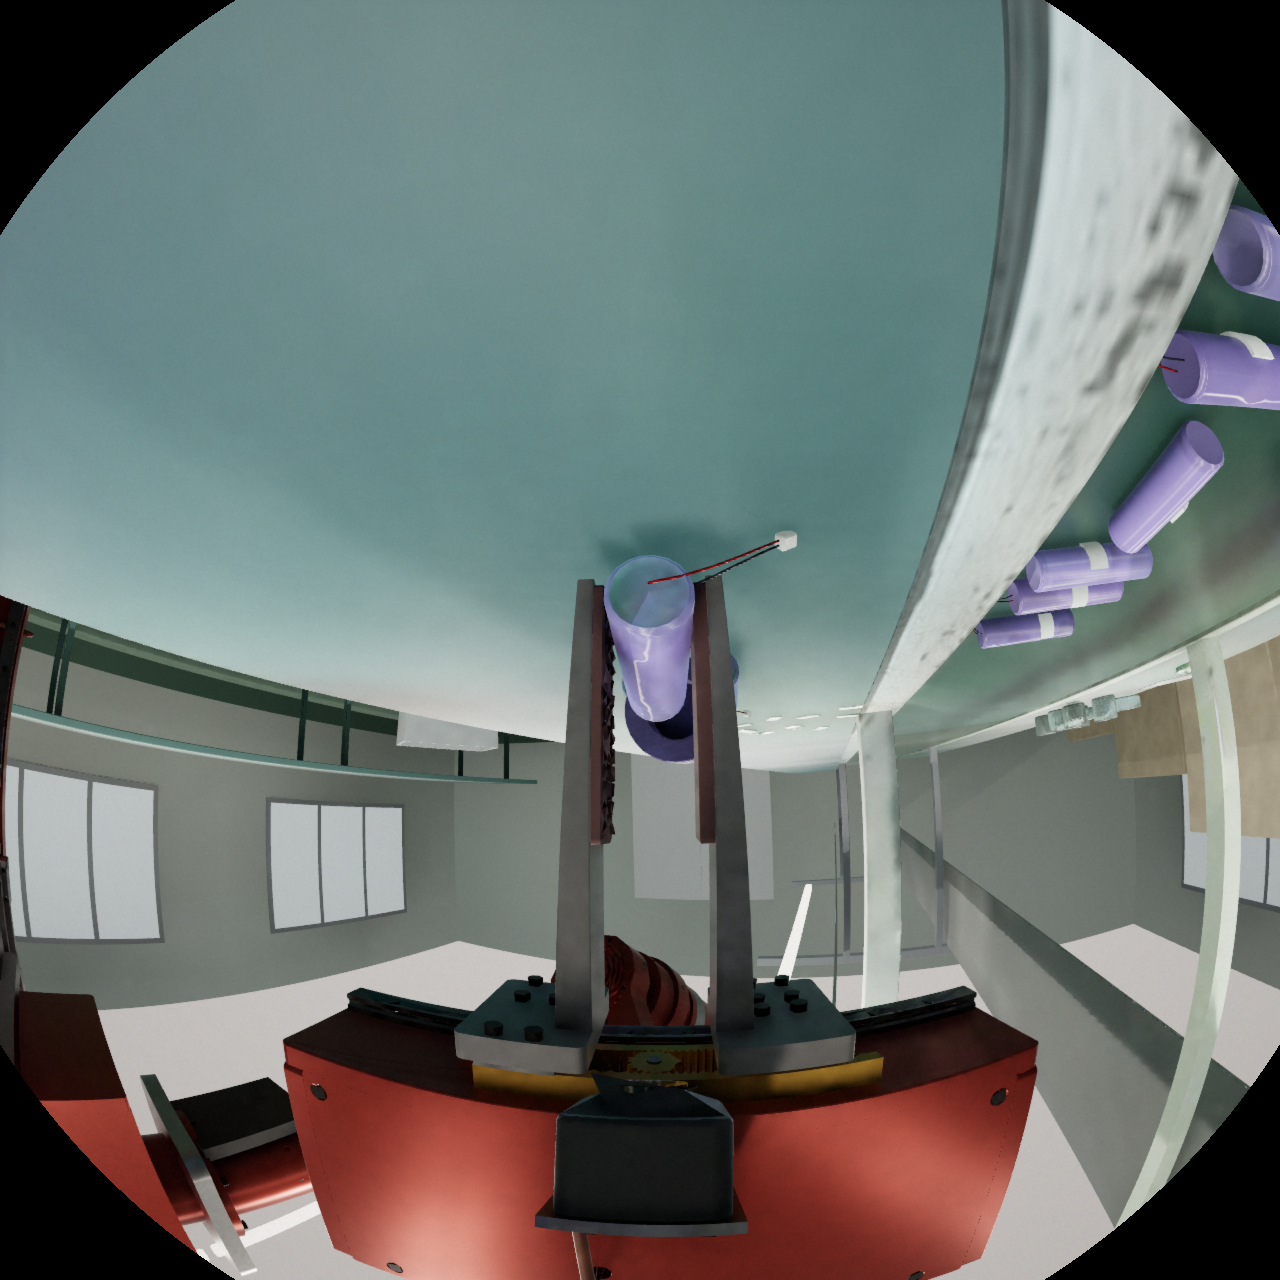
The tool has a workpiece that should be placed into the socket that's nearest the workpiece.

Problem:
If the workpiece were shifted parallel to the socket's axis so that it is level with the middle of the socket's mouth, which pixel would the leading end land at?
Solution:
(675, 707)

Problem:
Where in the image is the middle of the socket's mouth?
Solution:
(675, 708)

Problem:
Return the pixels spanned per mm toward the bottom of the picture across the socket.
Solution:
2.7

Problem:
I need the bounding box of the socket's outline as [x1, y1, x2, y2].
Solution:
[645, 677, 706, 739]

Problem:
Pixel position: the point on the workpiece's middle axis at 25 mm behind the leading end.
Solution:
(654, 666)

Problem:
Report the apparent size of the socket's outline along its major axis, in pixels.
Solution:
63

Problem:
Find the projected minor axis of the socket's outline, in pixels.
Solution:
60

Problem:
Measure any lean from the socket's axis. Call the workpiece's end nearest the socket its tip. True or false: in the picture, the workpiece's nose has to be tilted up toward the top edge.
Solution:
True

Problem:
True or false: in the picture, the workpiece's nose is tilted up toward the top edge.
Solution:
False

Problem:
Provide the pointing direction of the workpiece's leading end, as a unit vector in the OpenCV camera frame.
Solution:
[0.05, 0.40, 0.91]

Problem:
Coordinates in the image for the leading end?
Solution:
(656, 694)

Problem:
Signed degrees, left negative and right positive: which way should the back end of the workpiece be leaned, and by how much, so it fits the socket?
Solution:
-13°

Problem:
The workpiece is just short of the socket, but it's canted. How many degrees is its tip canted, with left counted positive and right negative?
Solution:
+13°

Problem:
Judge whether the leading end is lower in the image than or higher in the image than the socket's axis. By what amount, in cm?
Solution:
0.04 cm higher

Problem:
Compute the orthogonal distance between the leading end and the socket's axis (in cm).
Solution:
0.05
